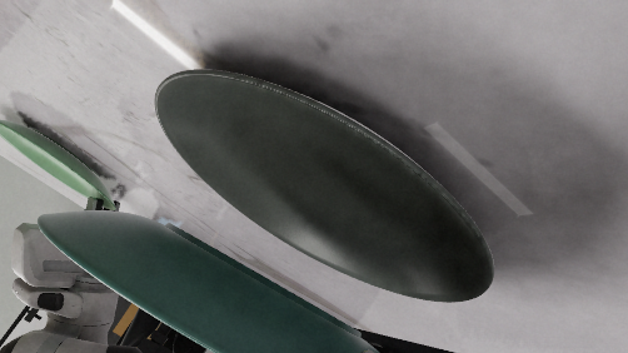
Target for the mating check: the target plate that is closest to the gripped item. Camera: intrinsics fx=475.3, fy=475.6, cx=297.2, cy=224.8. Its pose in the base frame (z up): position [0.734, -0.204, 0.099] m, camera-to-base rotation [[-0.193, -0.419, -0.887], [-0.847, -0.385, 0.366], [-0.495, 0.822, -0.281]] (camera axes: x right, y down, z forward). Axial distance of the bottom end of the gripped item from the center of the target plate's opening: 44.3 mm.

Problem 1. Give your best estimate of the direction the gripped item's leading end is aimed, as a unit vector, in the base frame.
[0.15, -0.04, -0.99]

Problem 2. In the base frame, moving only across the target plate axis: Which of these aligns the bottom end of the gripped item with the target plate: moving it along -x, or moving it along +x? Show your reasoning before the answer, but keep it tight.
Move right ≈ 1.7 mm, along [-0.38, -0.93, 0.00]
Move farther from the camera ≈ 16.3 mm, along [-0.93, 0.38, 0.00]
x: 1.7 × -0.38 + 16.3 × -0.93 = -15.8 mm
=> -x

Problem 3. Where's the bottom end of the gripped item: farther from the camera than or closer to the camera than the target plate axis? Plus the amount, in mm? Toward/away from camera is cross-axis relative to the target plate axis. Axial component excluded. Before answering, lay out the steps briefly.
Leading end at (265, 277), target plate at (311, 208)
Gap along the axis ≈ 44.3 mm
Pushed straight in, it lands at (313, 196)
Its miss has a component of 11.2 px closer to the camera
Scale that way ≈ 0.69 px/mm
Offset = 11.2 / 0.69 = 16.2 mm
=> closer, 16.2 mm

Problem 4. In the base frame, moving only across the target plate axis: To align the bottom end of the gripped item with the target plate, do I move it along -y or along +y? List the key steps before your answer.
Move right ≈ 1.7 mm, along [-0.38, -0.93, 0.00]
Move farther from the camera ≈ 16.3 mm, along [-0.93, 0.38, 0.00]
y: 1.7 × -0.93 + 16.3 × 0.38 = 4.6 mm
=> +y

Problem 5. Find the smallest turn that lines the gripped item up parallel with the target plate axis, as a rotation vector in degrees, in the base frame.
[2, 9, 0]

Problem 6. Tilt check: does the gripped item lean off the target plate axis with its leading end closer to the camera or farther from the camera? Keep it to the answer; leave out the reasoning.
closer

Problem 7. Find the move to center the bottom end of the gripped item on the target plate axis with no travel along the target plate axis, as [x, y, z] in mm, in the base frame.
[-15.7, 4.6, 0.0]
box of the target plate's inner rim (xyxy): [160, 77, 484, 298]
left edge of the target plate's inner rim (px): (161, 117)
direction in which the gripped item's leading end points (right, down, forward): [0.49, -0.86, 0.12]
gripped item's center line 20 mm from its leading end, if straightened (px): (241, 317)
